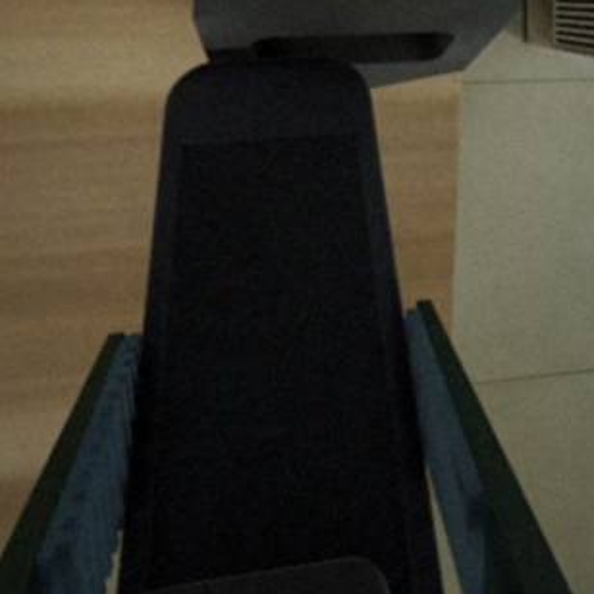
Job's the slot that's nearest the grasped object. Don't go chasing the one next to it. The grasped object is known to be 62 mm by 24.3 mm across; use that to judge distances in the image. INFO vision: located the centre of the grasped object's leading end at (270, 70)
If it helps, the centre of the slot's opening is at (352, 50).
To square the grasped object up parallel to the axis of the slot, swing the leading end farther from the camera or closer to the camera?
Closer

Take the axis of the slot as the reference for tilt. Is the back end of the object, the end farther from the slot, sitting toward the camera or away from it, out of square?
Toward the camera

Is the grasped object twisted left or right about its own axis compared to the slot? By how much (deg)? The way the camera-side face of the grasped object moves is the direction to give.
1 degree left

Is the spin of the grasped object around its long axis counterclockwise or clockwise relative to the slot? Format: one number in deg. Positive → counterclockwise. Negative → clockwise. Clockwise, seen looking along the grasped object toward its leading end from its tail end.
1

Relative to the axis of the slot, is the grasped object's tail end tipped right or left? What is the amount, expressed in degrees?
1 degree right

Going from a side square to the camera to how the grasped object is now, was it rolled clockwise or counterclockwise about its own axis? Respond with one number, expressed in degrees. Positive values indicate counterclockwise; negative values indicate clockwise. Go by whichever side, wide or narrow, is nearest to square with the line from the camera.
2
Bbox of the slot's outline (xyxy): [249, 31, 461, 68]
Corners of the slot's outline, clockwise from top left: (249, 37), (461, 31), (437, 61), (253, 68)
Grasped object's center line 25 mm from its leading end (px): (272, 141)
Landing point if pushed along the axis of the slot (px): (269, 55)
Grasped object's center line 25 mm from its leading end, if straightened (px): (272, 147)
